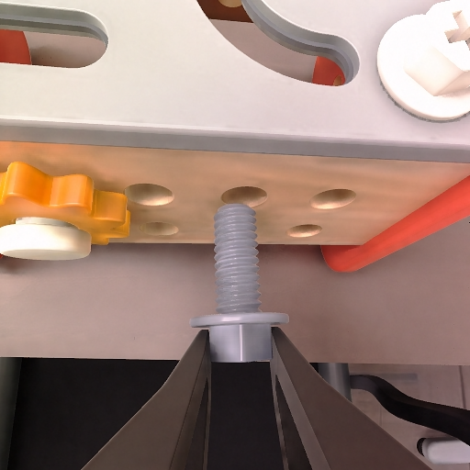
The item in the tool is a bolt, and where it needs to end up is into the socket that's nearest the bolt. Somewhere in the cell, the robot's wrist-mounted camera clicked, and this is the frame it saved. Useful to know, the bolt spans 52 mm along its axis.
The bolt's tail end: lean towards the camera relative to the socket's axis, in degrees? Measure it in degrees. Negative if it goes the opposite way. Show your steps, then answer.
If it were straight, the bolt would be seen about 65° from end-on
It's seen about 68° from end-on
Its tail end leans 68 - 65 = 3° farther from the camera, so its leading end points closer to the camera
=> -3
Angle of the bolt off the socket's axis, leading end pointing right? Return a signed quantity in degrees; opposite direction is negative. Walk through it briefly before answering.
Leading end at (235, 210)
50 mm back along its center line: (241, 352)
If it were straight, that would be at (240, 352)
The difference has a component of 1.1 px right
At about 3.11 px/mm, that's 1.1 / 3.11 = 0.4 mm
Its tail end leans asin(0.4 / 50) = 0° that way
=> 0
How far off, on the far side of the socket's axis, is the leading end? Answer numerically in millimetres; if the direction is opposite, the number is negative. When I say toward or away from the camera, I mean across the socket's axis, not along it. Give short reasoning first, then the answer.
Leading end at (235, 210), socket at (244, 197)
Gap along the axis ≈ 4.8 mm
Pushed straight in, it lands at (235, 198)
Its miss has a component of 0.8 px farther from the camera
Scale that way ≈ 1.21 px/mm
Offset = 0.8 / 1.21 = 0.7 mm
=> 0.7
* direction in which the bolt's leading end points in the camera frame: [-0.04, -0.95, 0.31]
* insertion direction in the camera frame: [-0.03, -0.94, 0.35]
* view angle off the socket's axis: 63°
